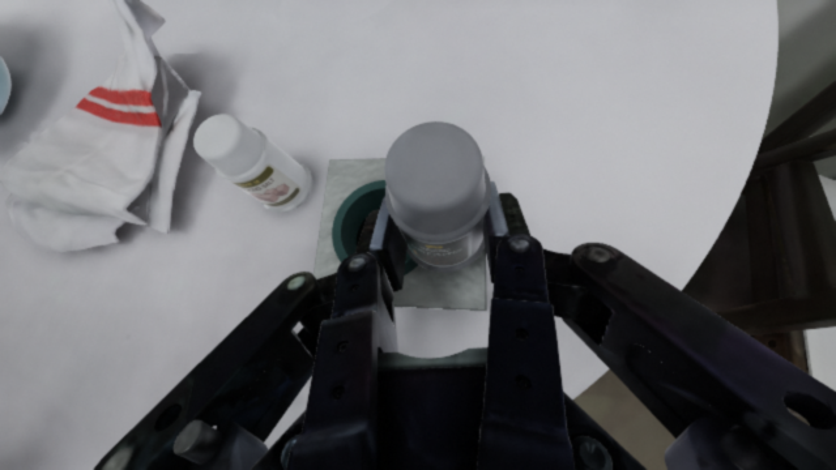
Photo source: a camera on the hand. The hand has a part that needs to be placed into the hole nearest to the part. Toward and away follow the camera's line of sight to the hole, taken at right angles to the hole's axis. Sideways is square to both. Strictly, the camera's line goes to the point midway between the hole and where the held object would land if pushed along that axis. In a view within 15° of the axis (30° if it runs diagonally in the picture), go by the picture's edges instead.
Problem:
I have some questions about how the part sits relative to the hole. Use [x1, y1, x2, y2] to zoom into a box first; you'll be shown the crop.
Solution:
[280, 20, 620, 360]
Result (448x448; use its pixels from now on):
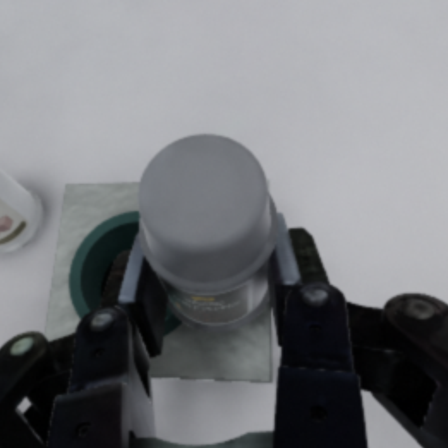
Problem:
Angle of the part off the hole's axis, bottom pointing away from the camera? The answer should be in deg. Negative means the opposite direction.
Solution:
-1.2
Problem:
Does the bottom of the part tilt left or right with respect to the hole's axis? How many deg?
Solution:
0.0°
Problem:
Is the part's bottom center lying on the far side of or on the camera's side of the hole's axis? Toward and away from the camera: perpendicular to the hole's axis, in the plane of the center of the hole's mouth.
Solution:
Camera's side
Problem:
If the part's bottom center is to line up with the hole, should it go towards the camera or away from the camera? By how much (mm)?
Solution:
20 mm away
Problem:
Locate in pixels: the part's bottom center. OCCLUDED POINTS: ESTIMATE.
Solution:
(216, 277)
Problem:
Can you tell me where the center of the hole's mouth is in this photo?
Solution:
(134, 274)
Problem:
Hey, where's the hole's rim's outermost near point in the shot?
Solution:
(159, 324)
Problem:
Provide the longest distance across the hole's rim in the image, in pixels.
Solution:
114
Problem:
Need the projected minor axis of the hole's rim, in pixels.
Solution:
105
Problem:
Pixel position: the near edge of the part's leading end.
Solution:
(244, 326)
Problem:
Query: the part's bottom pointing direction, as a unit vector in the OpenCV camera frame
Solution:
[0.14, 0.28, 0.95]
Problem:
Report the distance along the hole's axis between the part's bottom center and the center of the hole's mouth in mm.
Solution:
6 mm
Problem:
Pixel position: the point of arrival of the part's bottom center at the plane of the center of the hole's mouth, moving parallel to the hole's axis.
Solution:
(216, 280)
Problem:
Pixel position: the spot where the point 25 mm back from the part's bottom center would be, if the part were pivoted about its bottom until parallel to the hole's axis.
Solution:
(213, 256)
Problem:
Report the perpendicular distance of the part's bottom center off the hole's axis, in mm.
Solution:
35
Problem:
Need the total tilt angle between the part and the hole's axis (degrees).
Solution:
1.2
